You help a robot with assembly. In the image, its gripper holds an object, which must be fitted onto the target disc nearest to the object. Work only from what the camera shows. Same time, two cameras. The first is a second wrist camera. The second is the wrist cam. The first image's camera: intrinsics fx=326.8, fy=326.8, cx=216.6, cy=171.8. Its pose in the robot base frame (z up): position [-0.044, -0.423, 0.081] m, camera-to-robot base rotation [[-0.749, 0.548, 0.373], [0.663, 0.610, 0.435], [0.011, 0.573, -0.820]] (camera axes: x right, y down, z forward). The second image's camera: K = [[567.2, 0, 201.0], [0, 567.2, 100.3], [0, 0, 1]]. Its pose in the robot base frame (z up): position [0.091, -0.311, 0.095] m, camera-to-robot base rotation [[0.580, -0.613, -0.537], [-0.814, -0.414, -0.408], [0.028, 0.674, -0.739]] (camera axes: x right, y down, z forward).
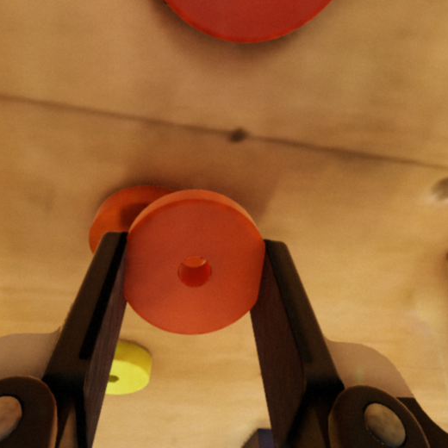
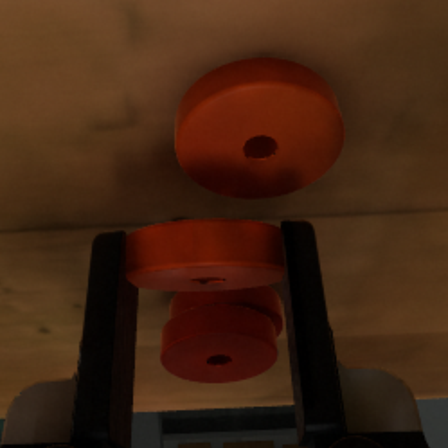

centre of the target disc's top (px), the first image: (148, 249)
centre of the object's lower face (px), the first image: (194, 253)
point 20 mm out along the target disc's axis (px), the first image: (136, 306)
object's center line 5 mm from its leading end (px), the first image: (194, 263)
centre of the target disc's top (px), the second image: (260, 148)
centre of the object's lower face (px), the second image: (205, 237)
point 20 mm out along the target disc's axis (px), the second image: (270, 223)
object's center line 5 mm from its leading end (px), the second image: (206, 260)
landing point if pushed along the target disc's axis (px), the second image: (203, 192)
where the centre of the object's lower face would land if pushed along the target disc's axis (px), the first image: (196, 220)

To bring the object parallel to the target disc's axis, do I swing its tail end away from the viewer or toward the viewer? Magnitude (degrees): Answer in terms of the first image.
away, 22 degrees

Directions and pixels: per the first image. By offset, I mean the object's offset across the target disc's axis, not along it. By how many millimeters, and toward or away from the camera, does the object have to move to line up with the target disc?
14.6 mm away from the camera.

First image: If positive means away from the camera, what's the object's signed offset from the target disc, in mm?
-14.6 mm

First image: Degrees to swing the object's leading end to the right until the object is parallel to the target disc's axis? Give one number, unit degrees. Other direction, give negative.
1

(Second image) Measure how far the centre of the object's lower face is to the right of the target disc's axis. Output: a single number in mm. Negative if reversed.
-13.7

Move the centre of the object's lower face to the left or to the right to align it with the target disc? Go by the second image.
right
